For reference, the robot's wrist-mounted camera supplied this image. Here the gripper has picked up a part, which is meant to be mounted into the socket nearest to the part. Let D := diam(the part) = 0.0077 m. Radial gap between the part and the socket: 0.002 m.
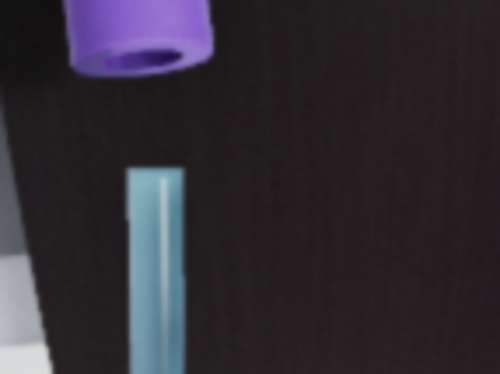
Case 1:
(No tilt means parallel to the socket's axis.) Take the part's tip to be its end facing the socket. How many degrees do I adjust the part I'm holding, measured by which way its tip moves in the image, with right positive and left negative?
-6°
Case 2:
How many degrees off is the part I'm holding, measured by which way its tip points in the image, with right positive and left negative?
6°
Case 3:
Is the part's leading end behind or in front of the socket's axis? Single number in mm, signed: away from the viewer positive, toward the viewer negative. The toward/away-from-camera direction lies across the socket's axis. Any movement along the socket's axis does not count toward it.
0.5
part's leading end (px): (155, 169)
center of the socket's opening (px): (142, 60)
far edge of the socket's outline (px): (143, 69)
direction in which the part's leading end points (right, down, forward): [-0.01, -0.98, -0.20]
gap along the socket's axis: 15.7 mm
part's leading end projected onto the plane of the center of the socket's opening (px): (143, 61)
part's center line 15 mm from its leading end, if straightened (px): (167, 274)
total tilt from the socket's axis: 7°
